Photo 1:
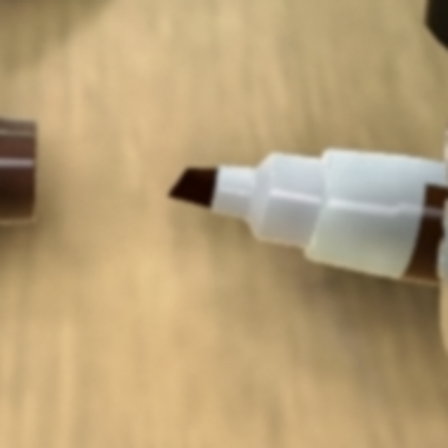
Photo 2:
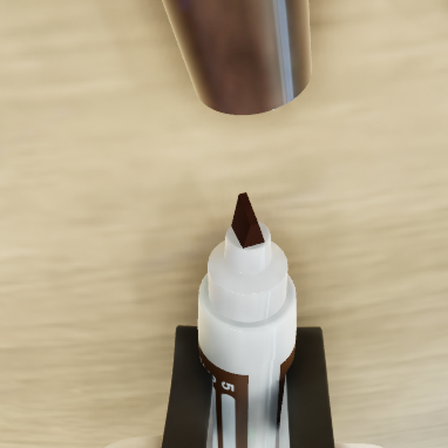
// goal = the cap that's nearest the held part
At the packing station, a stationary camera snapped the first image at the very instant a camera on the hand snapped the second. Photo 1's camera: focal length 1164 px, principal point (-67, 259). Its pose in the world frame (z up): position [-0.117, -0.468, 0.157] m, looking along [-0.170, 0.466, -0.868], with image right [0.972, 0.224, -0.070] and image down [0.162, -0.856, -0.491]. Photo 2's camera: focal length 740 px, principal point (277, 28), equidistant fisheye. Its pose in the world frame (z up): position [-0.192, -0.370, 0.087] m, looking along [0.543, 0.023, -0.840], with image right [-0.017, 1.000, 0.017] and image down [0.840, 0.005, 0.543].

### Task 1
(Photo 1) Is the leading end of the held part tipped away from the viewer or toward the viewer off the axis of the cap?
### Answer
away
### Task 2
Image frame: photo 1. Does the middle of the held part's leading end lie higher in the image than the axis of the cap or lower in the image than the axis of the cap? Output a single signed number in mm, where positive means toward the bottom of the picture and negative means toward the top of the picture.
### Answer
1.6
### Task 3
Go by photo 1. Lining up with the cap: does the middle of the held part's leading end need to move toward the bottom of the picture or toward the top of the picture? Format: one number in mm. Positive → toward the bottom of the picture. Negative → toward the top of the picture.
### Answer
-1.6
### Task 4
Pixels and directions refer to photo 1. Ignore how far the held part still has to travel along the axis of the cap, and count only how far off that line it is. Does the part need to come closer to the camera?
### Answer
No.
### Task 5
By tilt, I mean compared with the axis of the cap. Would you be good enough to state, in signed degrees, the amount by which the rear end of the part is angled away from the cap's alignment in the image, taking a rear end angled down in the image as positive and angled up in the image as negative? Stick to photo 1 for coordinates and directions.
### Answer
+8°
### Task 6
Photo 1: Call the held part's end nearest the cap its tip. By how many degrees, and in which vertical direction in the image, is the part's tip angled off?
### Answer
8° up
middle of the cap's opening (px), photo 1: (35, 170)
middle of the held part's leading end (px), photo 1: (169, 184)
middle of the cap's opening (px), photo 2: (253, 77)
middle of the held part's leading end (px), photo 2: (247, 201)
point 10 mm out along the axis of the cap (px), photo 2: (265, 134)
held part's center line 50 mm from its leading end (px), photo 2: (245, 380)
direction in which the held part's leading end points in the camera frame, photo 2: [0.04, -0.85, -0.53]
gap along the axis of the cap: 19.5 mm
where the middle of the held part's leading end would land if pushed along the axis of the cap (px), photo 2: (221, 96)
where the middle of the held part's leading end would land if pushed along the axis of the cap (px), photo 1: (35, 181)
